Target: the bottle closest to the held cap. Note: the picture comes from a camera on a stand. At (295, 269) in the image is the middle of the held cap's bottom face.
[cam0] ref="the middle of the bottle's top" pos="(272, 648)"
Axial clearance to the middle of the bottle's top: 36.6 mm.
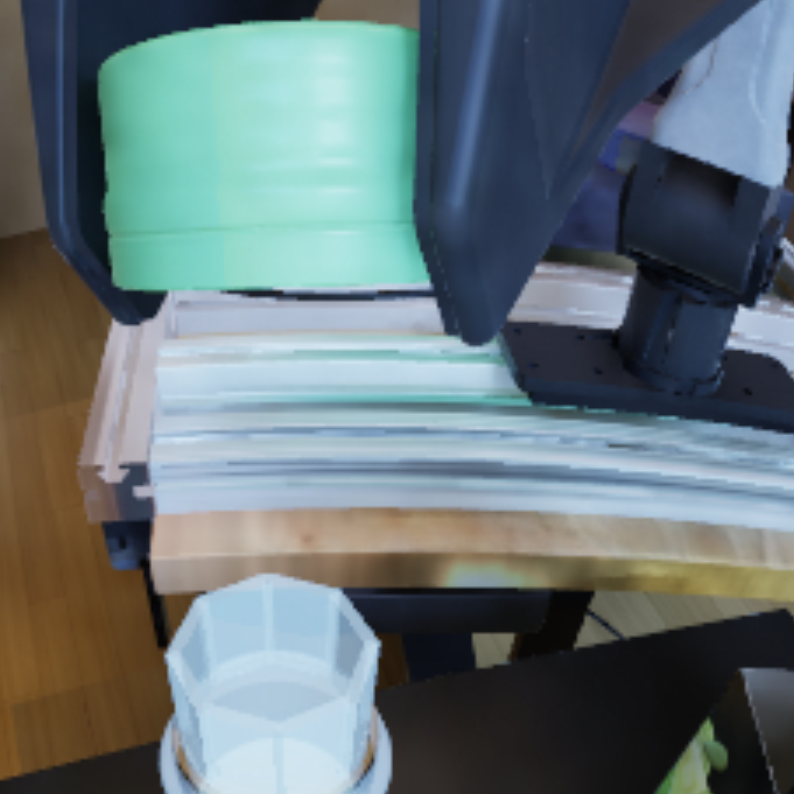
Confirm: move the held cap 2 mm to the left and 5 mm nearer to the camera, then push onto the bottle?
No. Swing the held cap's top 19° nearer to the camera, pivoting on its leading end. Then make that move, and guide it straight on.
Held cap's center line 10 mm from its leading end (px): (288, 136)
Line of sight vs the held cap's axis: 85°
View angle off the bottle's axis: 40°
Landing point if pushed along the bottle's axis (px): (295, 608)
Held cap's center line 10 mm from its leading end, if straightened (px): (294, 141)
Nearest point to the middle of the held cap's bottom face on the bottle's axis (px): (262, 300)
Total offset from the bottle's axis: 6 mm
